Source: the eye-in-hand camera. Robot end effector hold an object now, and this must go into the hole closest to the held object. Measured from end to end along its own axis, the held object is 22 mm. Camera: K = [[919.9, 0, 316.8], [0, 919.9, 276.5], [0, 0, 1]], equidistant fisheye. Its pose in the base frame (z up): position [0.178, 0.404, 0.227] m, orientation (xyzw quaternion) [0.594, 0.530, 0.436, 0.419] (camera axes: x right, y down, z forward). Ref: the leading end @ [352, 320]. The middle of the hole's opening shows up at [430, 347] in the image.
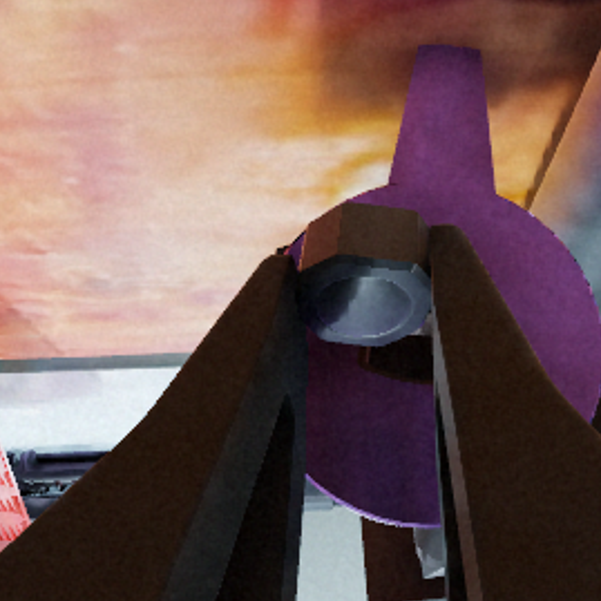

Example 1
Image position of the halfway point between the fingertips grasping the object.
[365, 281]

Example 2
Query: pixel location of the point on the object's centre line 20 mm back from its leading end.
[376, 243]

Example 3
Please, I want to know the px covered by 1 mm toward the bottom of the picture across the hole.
8.0

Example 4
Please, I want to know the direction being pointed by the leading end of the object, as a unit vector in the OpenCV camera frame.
[-0.08, 0.42, 0.90]

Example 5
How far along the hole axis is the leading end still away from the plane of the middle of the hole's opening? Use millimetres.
Unclear from nearly end-on: about 0 to 6 mm. A look from the side would settle it.

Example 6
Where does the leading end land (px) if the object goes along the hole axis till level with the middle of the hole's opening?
[353, 327]

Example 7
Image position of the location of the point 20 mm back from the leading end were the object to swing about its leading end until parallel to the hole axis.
[349, 275]

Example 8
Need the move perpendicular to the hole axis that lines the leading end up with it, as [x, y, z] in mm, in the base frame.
[0.0, 9.2, 3.3]

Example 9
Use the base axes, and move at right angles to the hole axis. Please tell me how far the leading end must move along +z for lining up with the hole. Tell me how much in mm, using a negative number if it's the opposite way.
3.3

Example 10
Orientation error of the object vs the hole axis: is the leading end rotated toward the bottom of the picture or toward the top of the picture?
Down

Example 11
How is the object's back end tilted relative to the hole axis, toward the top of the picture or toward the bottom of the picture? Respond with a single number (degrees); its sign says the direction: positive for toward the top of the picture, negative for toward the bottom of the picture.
10

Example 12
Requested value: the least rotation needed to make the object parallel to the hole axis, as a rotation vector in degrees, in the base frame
[0, 9, 9]

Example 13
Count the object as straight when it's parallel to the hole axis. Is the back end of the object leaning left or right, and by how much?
Right, 8°

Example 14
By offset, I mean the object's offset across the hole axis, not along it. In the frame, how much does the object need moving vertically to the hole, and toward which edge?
2.6 mm, toward the bottom edge

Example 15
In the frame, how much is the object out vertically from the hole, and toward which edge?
2.6 mm, toward the top edge
